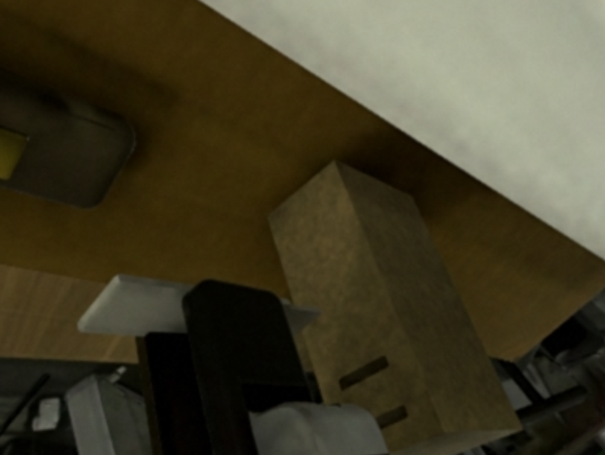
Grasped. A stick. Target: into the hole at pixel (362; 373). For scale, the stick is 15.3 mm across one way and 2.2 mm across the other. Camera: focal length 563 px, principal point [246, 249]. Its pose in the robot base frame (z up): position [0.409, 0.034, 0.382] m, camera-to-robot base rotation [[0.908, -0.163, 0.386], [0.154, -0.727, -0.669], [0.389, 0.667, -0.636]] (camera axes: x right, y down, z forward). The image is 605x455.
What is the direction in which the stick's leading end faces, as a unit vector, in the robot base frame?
[0.89, -0.45, -0.04]
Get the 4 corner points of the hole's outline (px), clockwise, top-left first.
[337, 379], [385, 354], [389, 366], [341, 391]
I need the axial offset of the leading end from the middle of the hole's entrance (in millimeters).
21.0 mm
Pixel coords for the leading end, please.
[305, 324]
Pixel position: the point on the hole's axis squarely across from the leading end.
[309, 368]
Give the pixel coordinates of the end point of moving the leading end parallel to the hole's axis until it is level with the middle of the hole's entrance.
[357, 333]
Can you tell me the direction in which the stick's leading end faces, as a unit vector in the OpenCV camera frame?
[0.72, 0.16, 0.67]
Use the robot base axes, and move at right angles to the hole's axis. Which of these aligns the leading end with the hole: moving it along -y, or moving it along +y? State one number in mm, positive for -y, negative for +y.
4.7
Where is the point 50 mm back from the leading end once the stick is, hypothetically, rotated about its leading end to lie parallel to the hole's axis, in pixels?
[124, 294]
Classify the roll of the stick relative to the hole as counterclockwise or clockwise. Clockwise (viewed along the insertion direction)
counterclockwise
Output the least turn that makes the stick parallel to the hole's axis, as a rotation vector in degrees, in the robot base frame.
[-1, -2, -1]
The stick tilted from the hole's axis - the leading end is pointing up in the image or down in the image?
up
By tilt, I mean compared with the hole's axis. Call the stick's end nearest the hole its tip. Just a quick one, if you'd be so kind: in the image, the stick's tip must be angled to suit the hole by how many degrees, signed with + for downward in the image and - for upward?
+2°
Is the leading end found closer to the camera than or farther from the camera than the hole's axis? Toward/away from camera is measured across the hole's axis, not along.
farther
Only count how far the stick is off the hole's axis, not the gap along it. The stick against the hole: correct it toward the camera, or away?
toward the camera
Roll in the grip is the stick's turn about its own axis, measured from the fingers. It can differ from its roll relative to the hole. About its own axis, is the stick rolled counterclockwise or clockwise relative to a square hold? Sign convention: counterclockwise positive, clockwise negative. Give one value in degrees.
7
